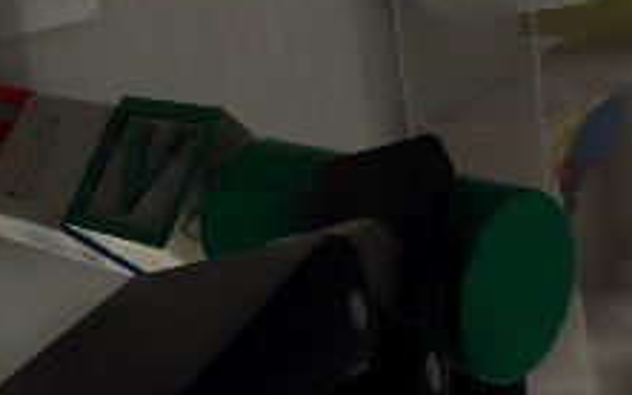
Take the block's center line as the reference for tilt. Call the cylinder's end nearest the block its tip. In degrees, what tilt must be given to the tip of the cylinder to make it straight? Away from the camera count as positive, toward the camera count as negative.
-10°
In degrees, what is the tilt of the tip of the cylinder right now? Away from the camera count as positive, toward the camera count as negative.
+10°
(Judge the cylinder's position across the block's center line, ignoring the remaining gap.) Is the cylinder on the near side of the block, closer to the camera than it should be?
Yes
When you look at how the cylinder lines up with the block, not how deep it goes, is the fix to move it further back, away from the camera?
Yes
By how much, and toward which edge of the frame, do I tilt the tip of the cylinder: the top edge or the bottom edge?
3° toward the bottom edge
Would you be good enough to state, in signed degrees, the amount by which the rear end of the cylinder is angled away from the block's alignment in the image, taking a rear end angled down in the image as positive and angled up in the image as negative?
+3°
